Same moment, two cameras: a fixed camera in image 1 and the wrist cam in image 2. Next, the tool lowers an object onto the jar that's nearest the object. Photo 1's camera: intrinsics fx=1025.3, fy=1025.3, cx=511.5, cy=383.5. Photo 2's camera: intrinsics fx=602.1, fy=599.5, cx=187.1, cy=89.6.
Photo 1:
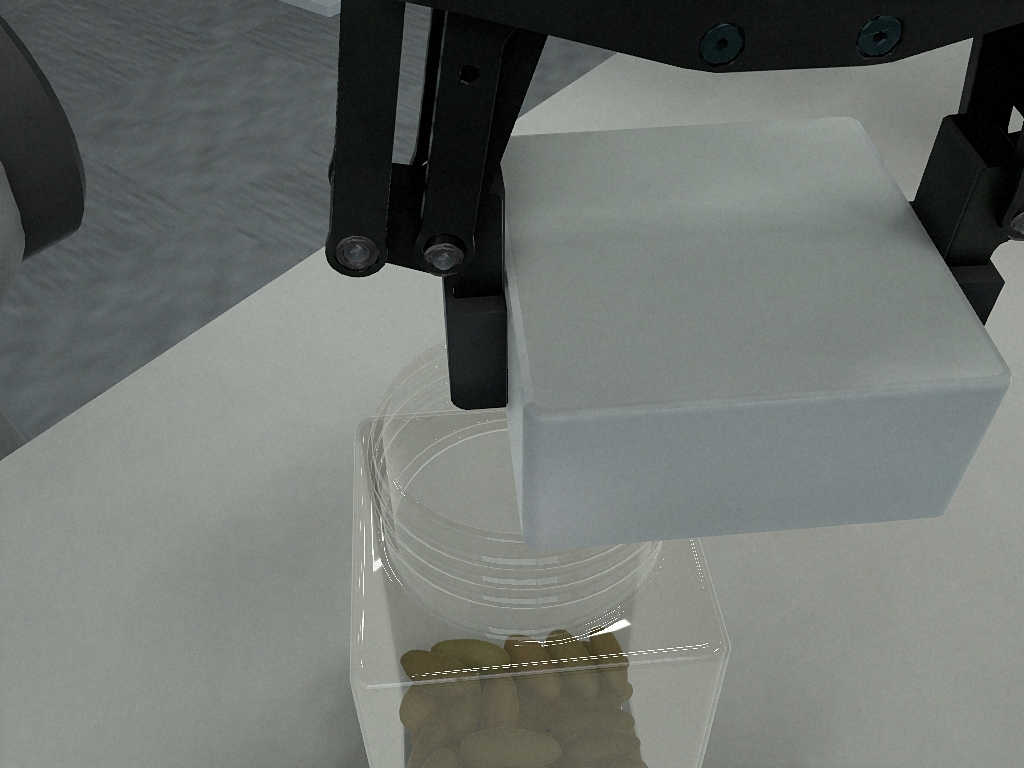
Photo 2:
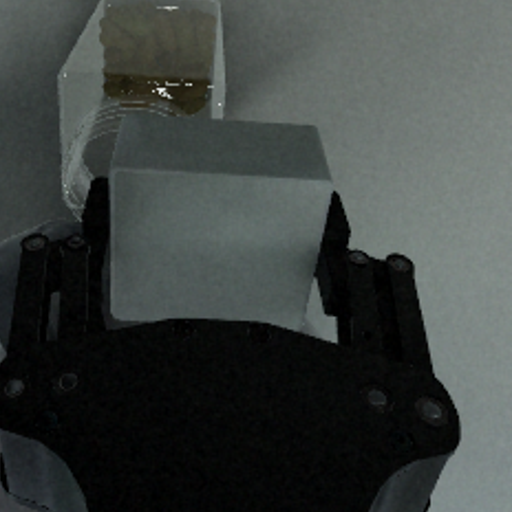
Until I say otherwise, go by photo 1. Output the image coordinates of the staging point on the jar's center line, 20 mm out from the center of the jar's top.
(522, 316)

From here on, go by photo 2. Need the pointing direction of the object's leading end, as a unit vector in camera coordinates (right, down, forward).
[0.03, -0.49, 0.87]

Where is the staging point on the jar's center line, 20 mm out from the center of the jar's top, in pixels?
(124, 227)

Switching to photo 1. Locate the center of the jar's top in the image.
(523, 420)

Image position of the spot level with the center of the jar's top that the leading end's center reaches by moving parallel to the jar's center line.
(690, 399)

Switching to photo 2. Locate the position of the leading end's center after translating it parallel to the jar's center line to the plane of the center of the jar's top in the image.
(213, 187)

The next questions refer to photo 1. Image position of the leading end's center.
(693, 378)

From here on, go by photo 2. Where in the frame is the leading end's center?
(213, 196)

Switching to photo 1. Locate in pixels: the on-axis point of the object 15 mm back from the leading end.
(707, 303)

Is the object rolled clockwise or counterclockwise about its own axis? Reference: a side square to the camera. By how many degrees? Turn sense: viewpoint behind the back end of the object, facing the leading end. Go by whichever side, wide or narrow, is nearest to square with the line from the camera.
counterclockwise, 20°

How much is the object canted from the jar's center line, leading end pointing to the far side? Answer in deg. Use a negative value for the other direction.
4

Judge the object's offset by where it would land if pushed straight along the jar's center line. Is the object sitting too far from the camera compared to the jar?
Yes

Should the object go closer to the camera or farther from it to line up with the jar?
Closer

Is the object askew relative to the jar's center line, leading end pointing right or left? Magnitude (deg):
left, 1°

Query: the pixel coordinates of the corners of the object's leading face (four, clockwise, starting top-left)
(487, 268), (821, 246), (953, 517), (523, 554)

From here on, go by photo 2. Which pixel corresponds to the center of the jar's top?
(132, 187)

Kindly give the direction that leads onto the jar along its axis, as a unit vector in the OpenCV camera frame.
[0.03, -0.44, 0.90]
